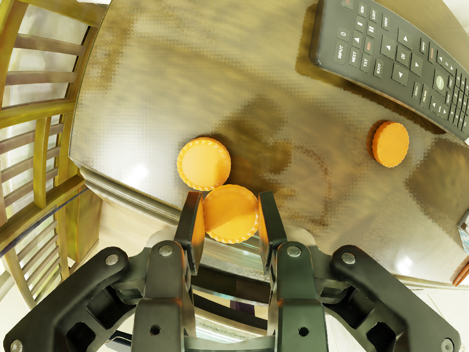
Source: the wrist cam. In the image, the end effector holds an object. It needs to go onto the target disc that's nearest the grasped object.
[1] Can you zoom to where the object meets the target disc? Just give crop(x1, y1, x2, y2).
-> crop(140, 80, 320, 260)
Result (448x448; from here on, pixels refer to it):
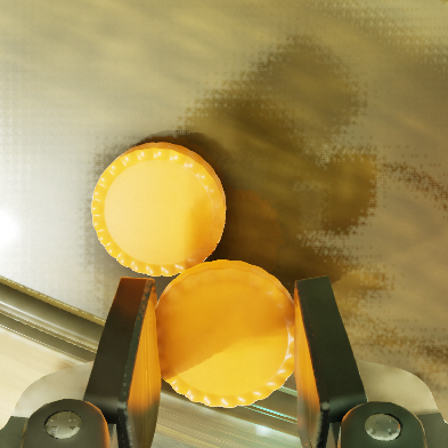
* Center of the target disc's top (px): [156, 215]
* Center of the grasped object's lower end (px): [225, 329]
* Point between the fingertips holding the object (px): [225, 318]
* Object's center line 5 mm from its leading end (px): [225, 339]
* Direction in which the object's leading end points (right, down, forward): [0.00, -0.24, 0.97]
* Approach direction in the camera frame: [0.01, -0.37, 0.93]
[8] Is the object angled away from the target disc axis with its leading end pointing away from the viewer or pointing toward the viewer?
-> Away
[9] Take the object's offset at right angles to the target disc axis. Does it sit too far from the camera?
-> Yes.
